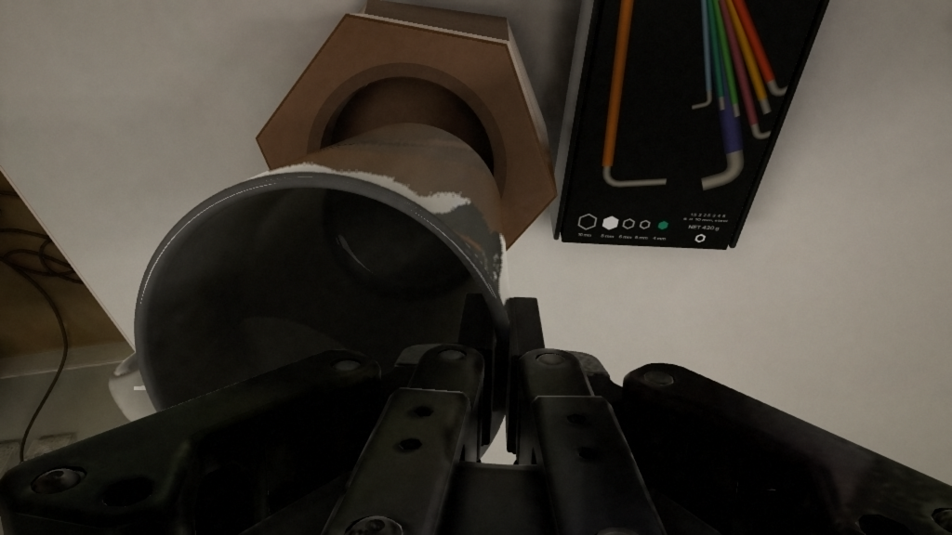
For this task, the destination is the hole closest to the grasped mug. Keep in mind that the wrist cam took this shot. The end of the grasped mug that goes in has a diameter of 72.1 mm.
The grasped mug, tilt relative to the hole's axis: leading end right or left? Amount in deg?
0°
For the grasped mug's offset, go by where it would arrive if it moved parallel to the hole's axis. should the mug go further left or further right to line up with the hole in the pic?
further left
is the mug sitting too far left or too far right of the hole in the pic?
too far right
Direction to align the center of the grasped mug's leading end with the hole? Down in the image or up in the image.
Up
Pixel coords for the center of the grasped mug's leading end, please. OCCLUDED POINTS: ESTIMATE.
[411, 214]
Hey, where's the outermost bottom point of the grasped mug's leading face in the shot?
[414, 298]
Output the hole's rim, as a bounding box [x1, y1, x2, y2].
[319, 76, 493, 250]
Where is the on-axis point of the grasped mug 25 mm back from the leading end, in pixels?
[400, 232]
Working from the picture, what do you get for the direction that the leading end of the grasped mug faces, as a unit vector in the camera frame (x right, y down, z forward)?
[0.07, -0.33, 0.94]
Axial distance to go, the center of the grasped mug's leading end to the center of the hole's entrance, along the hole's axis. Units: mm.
Hard to tell when looking along the axis: probably 17 to 49 mm. A side view would help.
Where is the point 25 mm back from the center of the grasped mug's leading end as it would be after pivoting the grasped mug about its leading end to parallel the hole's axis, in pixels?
[400, 232]
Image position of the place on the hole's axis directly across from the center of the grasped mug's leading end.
[394, 181]
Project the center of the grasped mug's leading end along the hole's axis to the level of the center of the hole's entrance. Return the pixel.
[421, 197]
